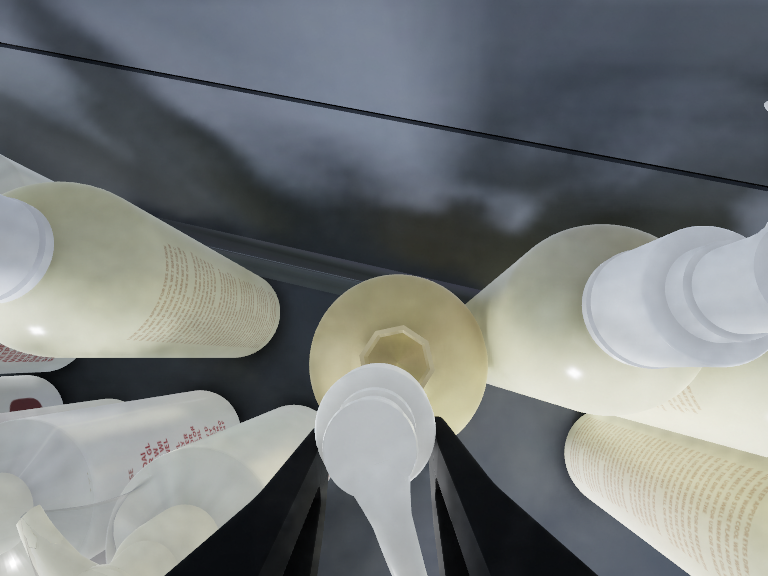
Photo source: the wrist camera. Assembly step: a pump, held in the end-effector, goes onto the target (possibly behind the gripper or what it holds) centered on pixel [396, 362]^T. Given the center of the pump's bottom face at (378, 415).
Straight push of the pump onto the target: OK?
No. Move the pump 5 mm to the right and 15 mm toward the top of the picture. Then slide it straight on.
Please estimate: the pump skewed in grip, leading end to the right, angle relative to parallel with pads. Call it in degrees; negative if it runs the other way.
1
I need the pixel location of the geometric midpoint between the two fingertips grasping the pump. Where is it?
(378, 438)
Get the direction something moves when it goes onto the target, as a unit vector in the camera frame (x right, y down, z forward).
[0.05, 0.17, 0.98]
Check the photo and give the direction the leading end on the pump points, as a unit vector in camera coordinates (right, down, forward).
[0.03, 0.16, 0.99]
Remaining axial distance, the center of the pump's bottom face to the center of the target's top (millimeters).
Hard to tell from nearly end-on: roughly 8 to 22 mm. A look from the side would help.
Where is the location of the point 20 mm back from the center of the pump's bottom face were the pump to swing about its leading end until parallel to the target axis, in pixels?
(373, 427)
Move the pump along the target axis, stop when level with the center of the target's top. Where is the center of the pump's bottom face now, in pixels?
(380, 410)
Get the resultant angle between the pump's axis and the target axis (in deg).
1
